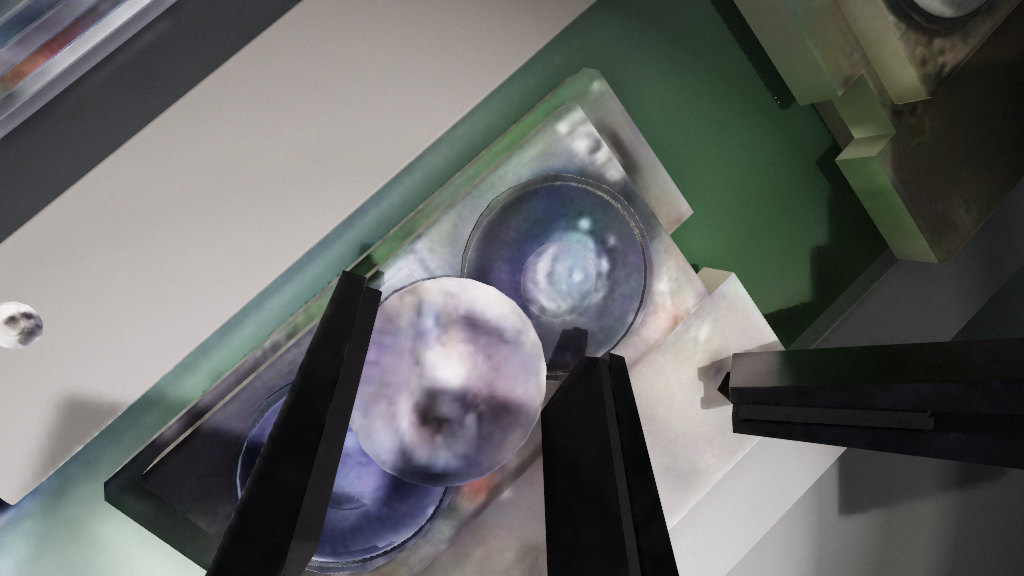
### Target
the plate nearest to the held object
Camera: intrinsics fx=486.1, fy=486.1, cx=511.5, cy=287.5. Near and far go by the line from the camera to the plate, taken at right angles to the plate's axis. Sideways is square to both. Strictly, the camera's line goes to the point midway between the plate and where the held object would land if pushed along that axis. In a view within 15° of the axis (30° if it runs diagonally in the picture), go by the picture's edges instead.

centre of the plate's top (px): (460, 377)
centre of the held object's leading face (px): (452, 380)
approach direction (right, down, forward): [-0.26, -0.16, 0.95]
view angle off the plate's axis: 21°
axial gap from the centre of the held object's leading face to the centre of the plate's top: 7.7 mm
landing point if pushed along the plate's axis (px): (447, 368)
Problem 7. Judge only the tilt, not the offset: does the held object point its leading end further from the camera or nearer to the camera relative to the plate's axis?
further
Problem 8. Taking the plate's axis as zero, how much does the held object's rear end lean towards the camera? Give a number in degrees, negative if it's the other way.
+9
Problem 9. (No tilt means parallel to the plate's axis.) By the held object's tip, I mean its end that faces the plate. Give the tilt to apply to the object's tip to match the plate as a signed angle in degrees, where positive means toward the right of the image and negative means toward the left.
+11°
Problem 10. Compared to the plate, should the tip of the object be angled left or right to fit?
Right.
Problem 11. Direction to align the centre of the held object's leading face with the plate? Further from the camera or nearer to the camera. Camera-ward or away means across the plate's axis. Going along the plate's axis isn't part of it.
further
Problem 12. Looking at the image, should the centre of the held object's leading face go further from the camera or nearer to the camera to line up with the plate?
further
